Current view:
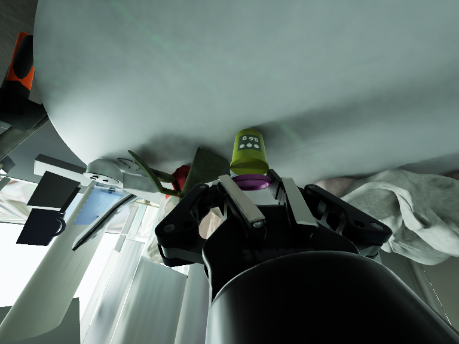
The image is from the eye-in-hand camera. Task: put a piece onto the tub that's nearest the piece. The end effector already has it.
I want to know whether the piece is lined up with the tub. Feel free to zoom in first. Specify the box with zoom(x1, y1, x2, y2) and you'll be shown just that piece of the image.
zoom(210, 110, 310, 210)
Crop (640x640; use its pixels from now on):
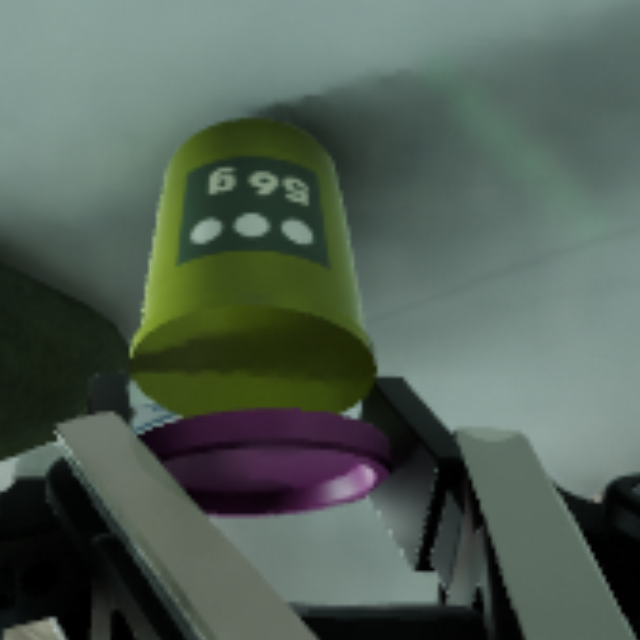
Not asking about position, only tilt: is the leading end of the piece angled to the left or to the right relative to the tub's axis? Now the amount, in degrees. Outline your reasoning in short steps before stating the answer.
Leading end at (252, 454)
10 mm back along its center line: (255, 505)
If it were straight, that would be at (250, 503)
The difference has a component of 5.0 px to the right
At about 5.48 px/mm, that's 5.0 / 5.48 = 0.9 mm
Its tail end leans asin(0.9 / 10) = 5° that way, so its leading end points to the left
Answer: left, 5°
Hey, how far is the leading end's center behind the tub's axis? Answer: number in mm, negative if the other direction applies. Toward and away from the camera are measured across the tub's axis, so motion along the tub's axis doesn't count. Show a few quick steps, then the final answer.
Leading end at (252, 454), tub at (250, 375)
Gap along the axis ≈ 13.9 mm
Pushed straight on, it lands at (254, 390)
Its miss has a component of 14.8 px away from the viewer
Scale that way ≈ 2.55 px/mm
Offset = 14.8 / 2.55 = 5.8 mm
Answer: +5.8
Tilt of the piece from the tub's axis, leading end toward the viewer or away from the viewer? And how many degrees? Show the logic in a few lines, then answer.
If it were straight, the piece would be seen about 65° from end-on
It's seen about 73° from end-on
Its tail end leans 73 - 65 = 8° away from the viewer, so its leading end points toward the viewer
Answer: toward, 8°
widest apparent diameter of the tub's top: 247 px
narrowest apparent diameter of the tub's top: 123 px
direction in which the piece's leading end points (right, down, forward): [0.00, -0.93, 0.37]
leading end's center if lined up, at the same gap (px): (248, 440)
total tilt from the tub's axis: 9°
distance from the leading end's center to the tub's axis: 5.9 mm
